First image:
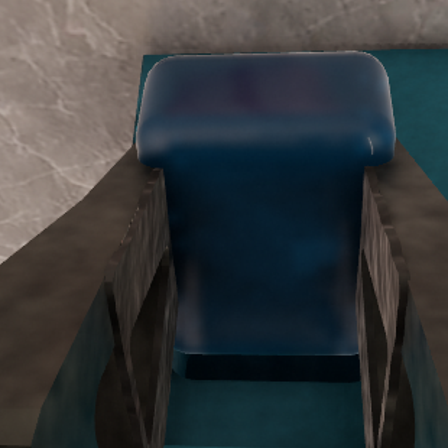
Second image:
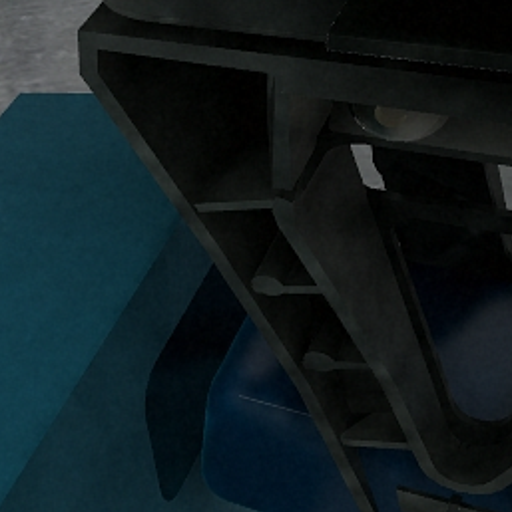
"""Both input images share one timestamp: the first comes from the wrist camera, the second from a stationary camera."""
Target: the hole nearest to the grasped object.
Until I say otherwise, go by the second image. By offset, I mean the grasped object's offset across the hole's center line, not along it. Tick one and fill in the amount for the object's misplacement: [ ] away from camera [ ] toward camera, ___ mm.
Toward camera, 0.8 mm

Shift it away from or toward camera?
Away

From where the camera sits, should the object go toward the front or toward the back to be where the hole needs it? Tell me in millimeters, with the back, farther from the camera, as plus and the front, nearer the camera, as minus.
+0.8 mm

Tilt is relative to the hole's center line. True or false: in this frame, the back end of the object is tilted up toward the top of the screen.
False

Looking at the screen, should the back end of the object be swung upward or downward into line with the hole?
upward

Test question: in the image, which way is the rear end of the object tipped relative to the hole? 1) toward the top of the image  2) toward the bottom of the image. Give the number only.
2

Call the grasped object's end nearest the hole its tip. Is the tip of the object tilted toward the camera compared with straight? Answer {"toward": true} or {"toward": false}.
{"toward": true}

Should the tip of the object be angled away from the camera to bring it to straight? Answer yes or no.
yes

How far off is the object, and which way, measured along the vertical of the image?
1.5 mm toward the top
